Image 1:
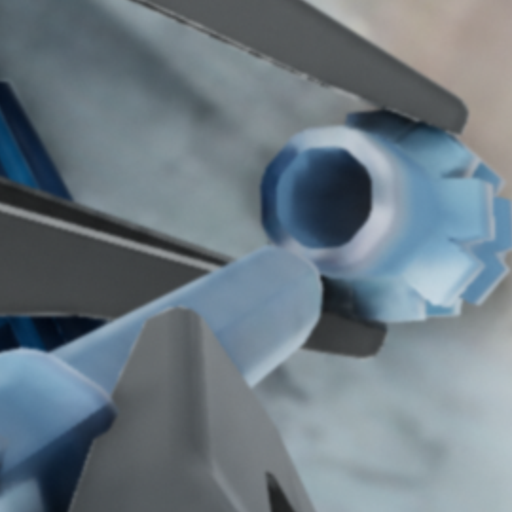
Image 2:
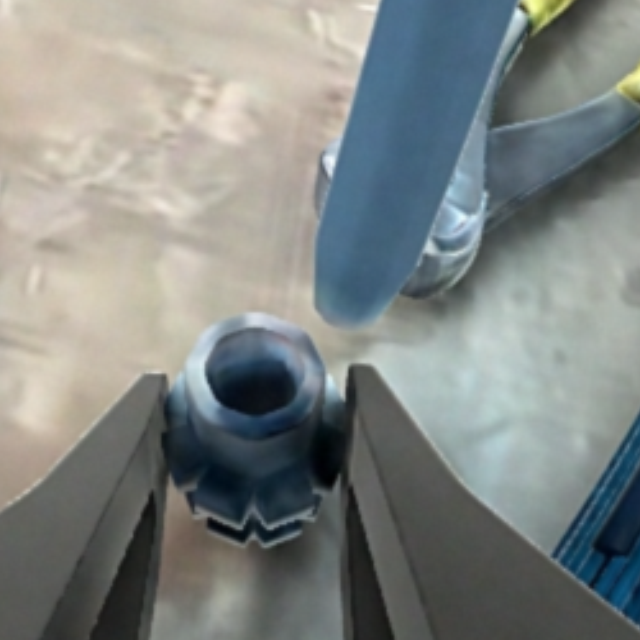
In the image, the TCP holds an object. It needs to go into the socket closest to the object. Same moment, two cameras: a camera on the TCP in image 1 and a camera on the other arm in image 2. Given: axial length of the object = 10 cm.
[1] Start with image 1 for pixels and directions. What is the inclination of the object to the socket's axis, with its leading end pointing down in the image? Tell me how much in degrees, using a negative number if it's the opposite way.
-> -10
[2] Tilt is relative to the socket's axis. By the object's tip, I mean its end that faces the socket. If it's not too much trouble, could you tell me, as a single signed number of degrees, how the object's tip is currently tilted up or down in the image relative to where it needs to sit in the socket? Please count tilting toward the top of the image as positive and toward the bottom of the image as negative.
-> +10°
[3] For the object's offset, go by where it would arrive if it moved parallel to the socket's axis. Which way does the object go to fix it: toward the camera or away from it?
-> Away from the camera, 2.2 mm.
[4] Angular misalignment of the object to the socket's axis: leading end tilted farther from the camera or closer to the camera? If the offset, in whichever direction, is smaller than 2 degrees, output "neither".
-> Farther
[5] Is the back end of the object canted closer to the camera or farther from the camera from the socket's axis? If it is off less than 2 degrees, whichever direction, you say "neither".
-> Closer
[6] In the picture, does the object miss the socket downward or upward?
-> It misses downward in the picture.
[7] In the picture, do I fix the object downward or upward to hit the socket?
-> Fix it upward in the picture.
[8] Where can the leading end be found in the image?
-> (288,286)
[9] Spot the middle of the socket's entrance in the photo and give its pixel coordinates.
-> (323,197)
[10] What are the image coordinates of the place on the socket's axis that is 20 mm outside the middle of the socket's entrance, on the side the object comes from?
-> (242,173)
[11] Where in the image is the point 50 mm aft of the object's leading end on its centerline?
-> (130,388)
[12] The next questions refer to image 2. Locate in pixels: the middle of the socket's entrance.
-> (255,370)
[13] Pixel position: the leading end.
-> (346,305)
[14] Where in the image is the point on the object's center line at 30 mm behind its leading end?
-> (431,52)
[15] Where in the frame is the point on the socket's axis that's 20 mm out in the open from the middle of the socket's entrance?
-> (257,272)
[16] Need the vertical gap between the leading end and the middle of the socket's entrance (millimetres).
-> 8.7 mm
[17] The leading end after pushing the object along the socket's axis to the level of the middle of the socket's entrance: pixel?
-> (339,345)
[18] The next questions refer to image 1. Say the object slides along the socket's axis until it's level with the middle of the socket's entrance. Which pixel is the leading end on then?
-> (322,292)
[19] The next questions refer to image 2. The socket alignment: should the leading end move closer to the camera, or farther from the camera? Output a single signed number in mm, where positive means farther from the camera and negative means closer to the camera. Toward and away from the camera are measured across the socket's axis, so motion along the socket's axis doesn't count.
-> -4.1
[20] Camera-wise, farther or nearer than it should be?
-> Farther
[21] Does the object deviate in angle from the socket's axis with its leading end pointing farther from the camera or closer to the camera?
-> Closer
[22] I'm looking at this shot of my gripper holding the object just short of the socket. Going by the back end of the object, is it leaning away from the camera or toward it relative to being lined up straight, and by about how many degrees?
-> Away from the camera, 14°
